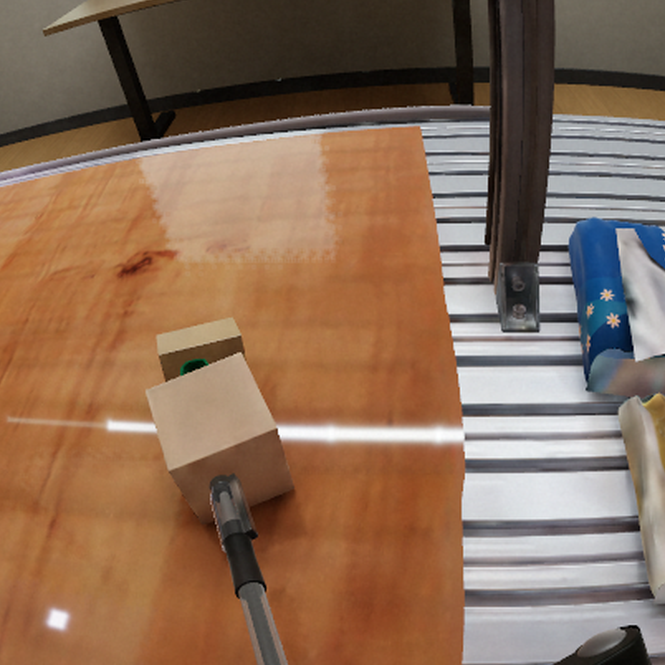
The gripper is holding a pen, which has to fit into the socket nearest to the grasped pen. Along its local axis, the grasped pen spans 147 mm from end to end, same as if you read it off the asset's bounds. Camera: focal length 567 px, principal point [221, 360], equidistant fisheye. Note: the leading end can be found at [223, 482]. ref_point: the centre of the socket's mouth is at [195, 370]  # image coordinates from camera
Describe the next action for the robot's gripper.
It's lined up and straight, so slide it straight in.
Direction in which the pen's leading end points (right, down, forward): [-0.16, -0.41, 0.90]
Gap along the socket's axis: 120.4 mm
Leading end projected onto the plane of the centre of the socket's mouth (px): [195, 370]
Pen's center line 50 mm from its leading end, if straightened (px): [242, 559]
